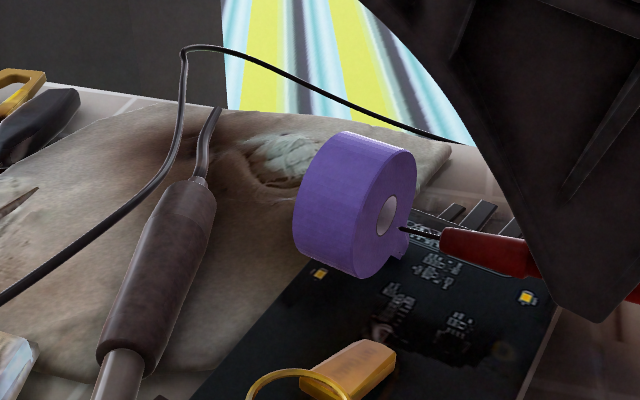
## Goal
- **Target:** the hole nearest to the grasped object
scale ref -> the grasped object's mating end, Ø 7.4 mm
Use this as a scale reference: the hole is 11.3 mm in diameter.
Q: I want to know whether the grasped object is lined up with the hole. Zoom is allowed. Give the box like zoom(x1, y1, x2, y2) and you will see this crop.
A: zoom(360, 130, 540, 310)
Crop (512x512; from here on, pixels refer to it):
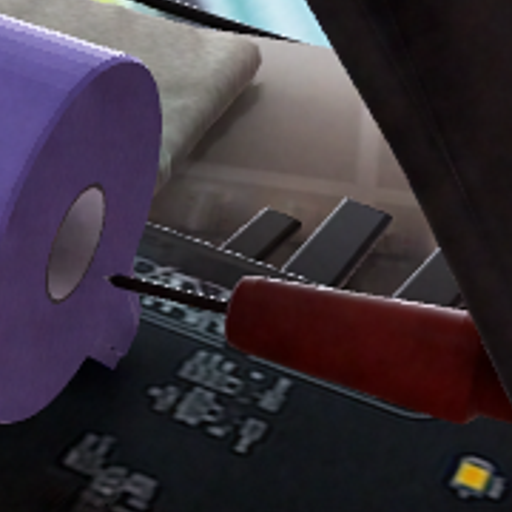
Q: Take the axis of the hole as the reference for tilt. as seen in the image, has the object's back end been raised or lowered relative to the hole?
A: it's been raised.
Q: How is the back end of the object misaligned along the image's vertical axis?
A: Tilted up
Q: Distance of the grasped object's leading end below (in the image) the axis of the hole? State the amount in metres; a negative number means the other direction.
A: 0.0021
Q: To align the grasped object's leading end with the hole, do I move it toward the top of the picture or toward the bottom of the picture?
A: up
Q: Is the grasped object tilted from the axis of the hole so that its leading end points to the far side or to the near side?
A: near side
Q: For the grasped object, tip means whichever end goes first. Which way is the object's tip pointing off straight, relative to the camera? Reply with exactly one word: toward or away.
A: toward
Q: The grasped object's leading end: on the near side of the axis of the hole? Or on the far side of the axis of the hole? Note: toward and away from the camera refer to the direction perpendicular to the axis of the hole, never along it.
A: far side
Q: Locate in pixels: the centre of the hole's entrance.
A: [76, 243]
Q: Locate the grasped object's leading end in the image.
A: [103, 277]
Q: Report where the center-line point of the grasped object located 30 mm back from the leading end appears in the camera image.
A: [410, 355]
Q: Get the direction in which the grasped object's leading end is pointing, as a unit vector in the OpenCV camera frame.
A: [-0.90, -0.22, 0.37]
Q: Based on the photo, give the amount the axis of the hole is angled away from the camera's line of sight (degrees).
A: 70°
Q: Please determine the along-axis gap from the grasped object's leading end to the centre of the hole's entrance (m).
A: 0.0019 m
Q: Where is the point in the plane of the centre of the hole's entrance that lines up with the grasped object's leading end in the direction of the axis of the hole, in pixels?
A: [85, 270]
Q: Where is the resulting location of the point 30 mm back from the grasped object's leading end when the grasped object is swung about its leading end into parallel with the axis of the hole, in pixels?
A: [396, 389]
